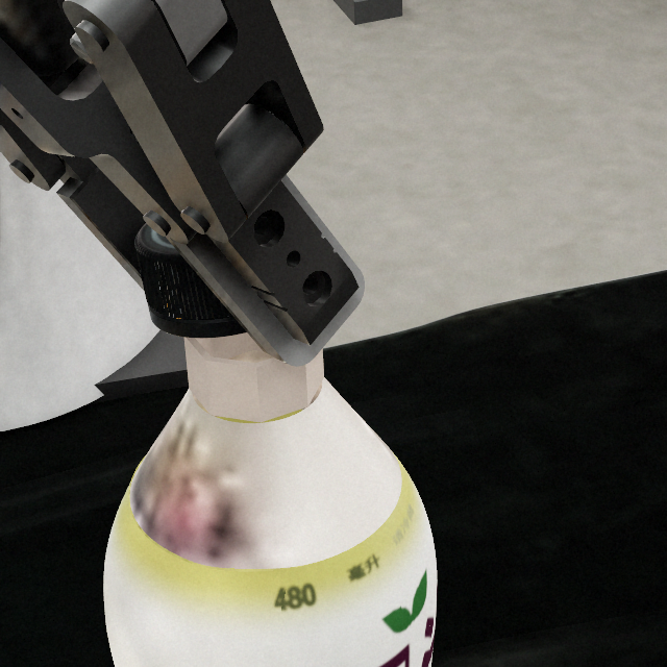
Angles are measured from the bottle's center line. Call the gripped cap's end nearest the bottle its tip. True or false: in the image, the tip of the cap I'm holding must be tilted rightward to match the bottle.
False

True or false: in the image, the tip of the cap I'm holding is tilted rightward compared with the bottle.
True

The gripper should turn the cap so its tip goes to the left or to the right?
So the tip goes to the left.

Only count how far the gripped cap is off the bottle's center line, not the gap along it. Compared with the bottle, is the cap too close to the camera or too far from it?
Too far

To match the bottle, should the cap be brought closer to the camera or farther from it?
Closer

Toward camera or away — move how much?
0.9 mm toward the camera.

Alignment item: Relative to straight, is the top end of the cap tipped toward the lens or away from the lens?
The top end is tipped 8° away from the lens.

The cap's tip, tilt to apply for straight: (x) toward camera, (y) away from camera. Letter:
y

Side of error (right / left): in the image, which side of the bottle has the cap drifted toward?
Left
